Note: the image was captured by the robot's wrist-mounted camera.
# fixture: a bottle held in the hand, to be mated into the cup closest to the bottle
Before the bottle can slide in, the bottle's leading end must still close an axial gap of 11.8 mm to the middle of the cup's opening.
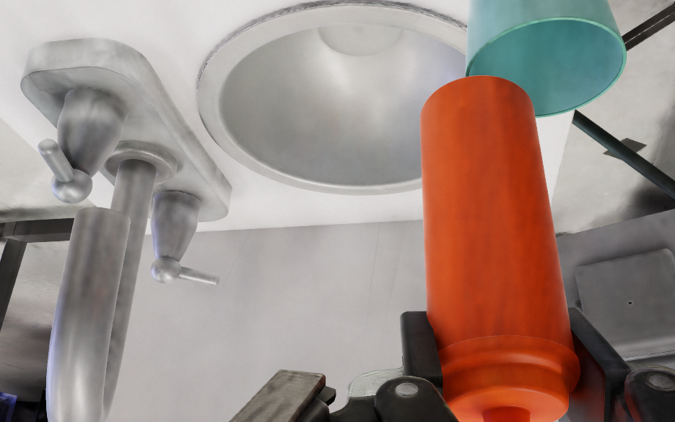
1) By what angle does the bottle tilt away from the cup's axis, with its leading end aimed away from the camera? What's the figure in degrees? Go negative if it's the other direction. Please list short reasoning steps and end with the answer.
If it were straight, the bottle would be seen about 55° from end-on
It's seen about 45° from end-on
Its tail end leans 55 - 45 = 10° nearer to the camera, so its leading end points further from the camera
Answer: 10

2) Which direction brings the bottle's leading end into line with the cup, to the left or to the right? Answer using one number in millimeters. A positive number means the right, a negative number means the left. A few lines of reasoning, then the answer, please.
Leading end at (475, 115), cup at (543, 73)
Gap along the axis ≈ 11.8 mm
Pushed straight in, it lands at (473, 85)
Its miss has a component of 71.8 px to the left
Scale that way ≈ 3.26 px/mm
Offset = 71.8 / 3.26 = 22.0 mm
Answer: 22.0

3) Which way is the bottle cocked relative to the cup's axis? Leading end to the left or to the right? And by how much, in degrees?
Left, 1°

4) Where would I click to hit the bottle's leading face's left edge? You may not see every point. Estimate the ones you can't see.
(420, 124)

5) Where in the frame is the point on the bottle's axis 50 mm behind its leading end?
(489, 250)

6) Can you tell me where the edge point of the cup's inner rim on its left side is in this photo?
(468, 85)

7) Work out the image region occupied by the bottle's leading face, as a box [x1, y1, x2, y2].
[419, 73, 533, 153]

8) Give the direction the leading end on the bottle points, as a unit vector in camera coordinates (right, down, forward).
[0.04, -0.78, 0.62]

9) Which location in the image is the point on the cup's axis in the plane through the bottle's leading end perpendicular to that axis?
(548, 104)

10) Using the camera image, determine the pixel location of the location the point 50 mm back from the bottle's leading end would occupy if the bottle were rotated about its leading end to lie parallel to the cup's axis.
(489, 265)
